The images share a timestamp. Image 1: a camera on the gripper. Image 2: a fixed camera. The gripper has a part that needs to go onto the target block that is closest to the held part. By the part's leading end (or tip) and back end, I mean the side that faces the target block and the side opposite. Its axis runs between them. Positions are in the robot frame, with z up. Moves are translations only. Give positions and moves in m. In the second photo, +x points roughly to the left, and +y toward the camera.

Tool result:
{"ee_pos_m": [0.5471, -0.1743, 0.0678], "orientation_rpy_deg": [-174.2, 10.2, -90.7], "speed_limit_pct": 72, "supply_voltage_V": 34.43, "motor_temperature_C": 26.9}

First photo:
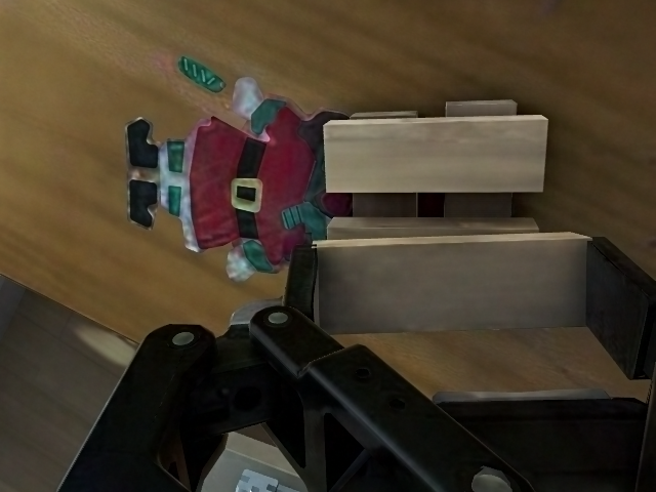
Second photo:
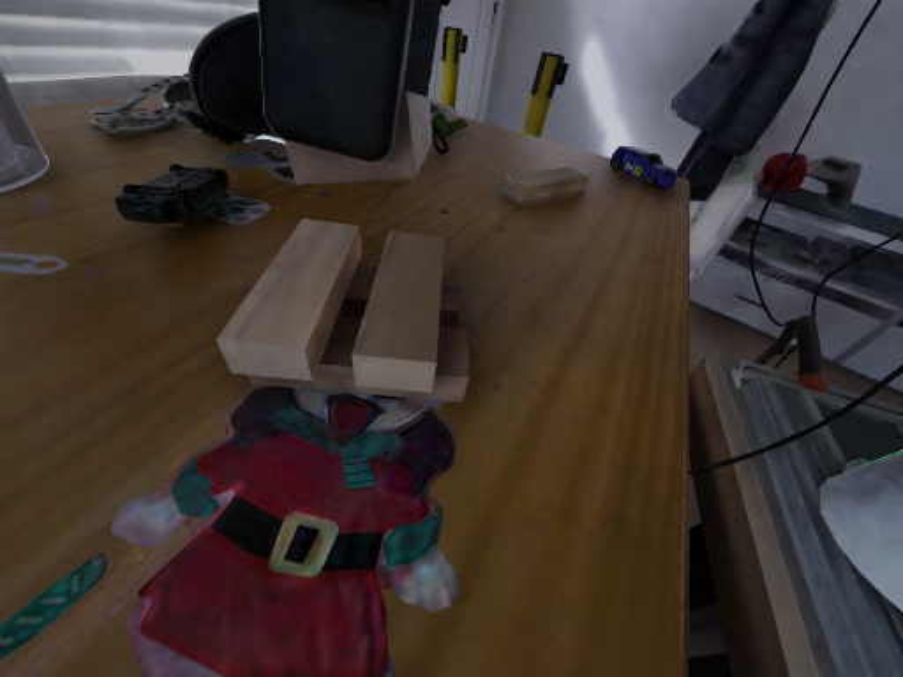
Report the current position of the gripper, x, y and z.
[0.5471, -0.1743, 0.0678]
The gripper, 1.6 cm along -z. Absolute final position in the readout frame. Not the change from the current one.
[0.5471, -0.1743, 0.0518]
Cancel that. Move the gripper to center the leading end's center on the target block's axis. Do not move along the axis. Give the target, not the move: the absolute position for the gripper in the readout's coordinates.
[0.5381, -0.1700, 0.0678]
